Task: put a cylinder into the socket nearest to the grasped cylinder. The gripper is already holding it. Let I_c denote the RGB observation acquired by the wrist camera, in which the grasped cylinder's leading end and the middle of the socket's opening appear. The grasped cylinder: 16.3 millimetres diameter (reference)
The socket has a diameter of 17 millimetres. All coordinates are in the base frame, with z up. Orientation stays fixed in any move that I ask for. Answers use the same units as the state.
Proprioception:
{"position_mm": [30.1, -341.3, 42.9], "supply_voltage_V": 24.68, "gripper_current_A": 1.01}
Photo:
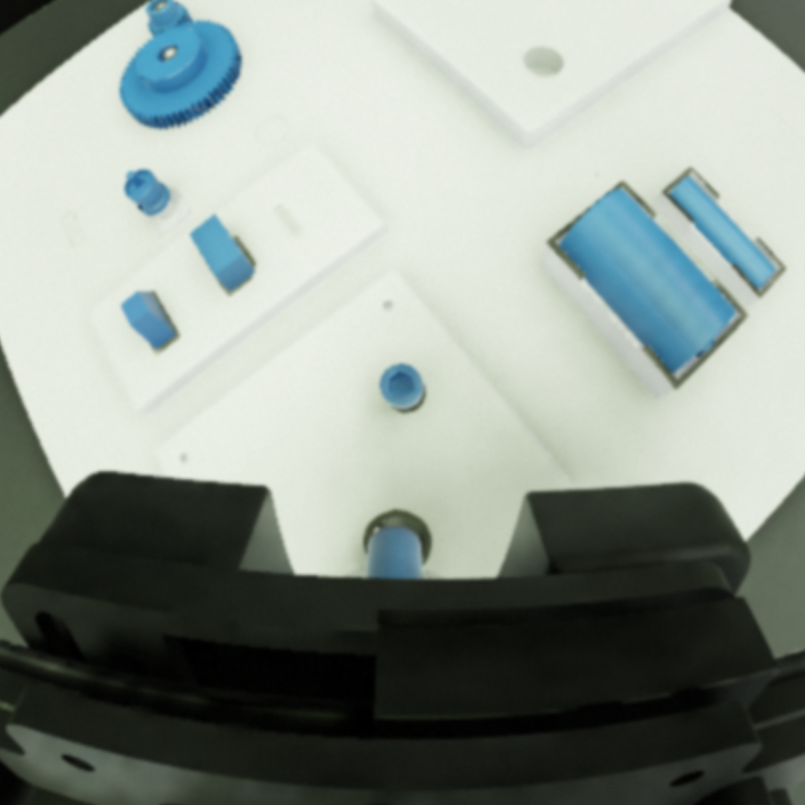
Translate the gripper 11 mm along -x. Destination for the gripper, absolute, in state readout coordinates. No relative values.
[19.1, -341.3, 42.9]

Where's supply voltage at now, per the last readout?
24.68 V
